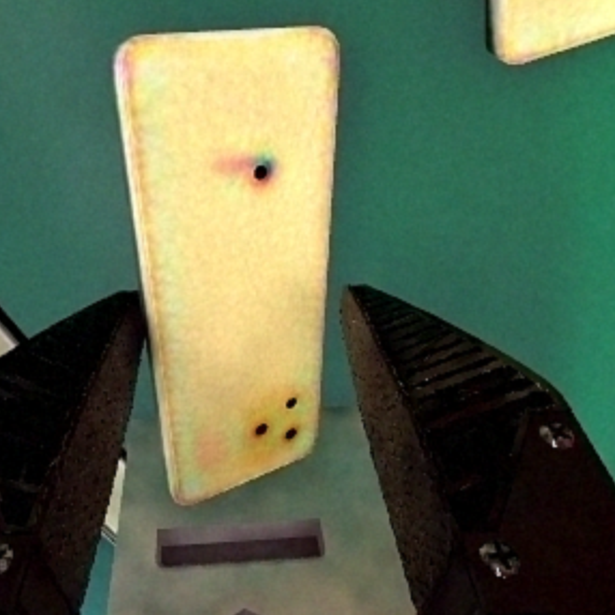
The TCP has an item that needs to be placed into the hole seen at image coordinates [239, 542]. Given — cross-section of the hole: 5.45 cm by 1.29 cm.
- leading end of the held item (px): (245, 473)
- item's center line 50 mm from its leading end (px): (241, 338)
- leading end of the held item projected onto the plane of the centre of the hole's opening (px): (246, 513)

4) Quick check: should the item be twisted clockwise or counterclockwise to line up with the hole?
clockwise

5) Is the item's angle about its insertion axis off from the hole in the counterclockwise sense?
Yes.

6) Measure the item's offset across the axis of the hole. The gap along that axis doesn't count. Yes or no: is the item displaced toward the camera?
No

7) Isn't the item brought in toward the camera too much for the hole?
No

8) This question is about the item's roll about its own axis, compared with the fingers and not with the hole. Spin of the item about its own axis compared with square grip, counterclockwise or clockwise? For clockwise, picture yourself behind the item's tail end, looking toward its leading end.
counterclockwise

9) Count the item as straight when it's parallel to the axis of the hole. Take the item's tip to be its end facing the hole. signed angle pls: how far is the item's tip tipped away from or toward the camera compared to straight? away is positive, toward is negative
-9°

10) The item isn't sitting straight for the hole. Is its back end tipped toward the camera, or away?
Away

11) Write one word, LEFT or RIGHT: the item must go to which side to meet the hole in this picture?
LEFT
